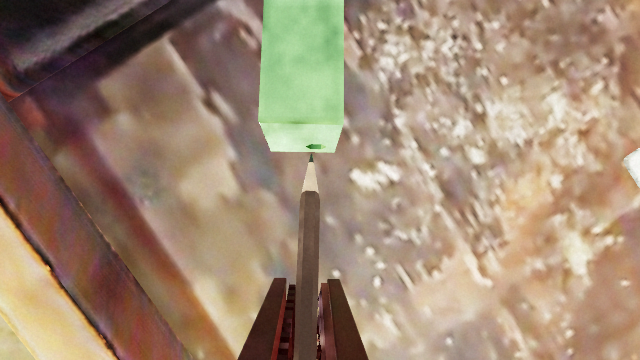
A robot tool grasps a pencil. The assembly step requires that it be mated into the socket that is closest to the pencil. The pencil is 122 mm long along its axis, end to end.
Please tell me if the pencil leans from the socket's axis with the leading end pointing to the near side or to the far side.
Far side

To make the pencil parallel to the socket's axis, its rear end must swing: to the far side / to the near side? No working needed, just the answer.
Far side

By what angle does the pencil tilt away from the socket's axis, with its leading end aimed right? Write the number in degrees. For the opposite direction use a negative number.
+1

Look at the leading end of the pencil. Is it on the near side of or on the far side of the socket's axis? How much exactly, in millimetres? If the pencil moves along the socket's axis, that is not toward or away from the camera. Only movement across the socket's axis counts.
Near side, 1.8 mm
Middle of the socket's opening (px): [316, 146]
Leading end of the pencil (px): [311, 153]
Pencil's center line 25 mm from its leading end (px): [309, 217]
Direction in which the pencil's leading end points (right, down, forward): [0.02, -0.92, 0.40]
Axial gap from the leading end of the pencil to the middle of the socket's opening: 3.3 mm
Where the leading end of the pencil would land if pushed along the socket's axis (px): [311, 145]
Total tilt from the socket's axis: 13°
